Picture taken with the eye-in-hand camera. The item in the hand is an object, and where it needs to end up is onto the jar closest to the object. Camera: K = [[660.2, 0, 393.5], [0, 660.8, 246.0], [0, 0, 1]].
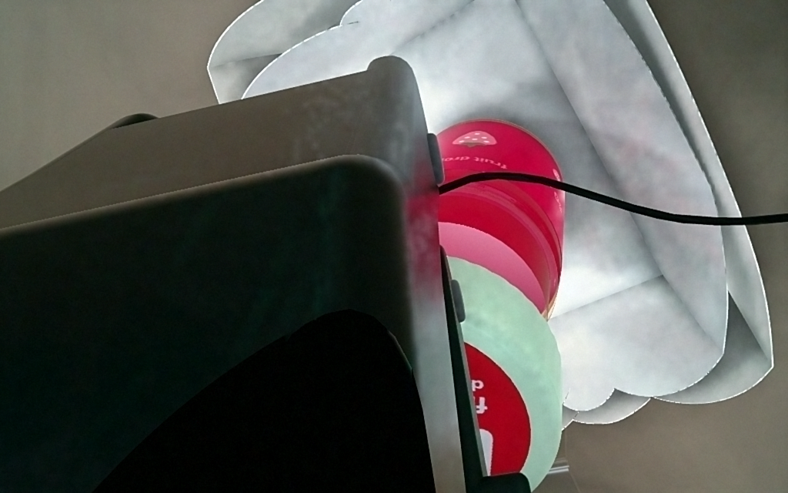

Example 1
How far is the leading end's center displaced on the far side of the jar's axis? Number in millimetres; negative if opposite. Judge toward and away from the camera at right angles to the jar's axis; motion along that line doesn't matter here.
2.6
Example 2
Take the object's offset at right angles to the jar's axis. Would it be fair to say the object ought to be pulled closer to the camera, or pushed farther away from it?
pulled
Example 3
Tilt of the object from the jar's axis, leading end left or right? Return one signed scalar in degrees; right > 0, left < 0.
-1.8
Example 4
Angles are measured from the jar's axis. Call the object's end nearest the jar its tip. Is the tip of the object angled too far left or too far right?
Too far left
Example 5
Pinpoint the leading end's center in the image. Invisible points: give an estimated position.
[428, 367]
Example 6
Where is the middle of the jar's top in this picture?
[443, 315]
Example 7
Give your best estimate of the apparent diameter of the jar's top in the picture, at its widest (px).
204
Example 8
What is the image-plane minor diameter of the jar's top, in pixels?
172
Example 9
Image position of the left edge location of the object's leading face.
[307, 325]
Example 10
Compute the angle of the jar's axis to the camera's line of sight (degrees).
32.7
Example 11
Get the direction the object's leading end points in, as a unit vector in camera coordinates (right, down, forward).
[0.22, -0.43, 0.87]
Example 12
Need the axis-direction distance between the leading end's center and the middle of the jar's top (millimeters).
17.4
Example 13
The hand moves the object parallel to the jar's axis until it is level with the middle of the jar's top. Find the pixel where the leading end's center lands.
[443, 324]
